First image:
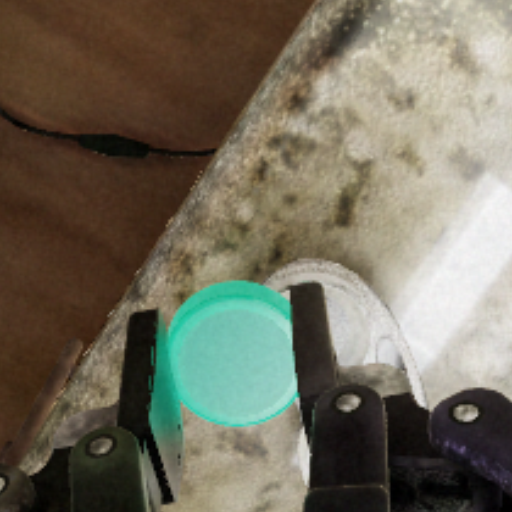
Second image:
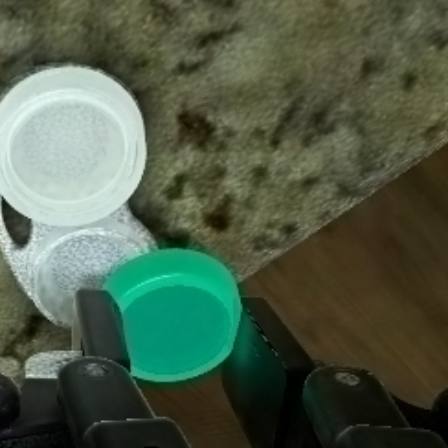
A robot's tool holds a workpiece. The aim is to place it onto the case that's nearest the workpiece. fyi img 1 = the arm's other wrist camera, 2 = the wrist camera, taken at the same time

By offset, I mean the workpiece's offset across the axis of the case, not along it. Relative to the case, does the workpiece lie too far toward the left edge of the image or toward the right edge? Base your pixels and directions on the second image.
It lies too far toward the right edge.
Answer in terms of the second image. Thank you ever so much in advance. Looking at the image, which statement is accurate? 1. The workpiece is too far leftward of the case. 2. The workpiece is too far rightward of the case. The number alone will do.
2
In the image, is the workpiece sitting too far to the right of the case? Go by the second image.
Yes
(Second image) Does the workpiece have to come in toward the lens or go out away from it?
in
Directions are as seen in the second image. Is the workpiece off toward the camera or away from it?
away
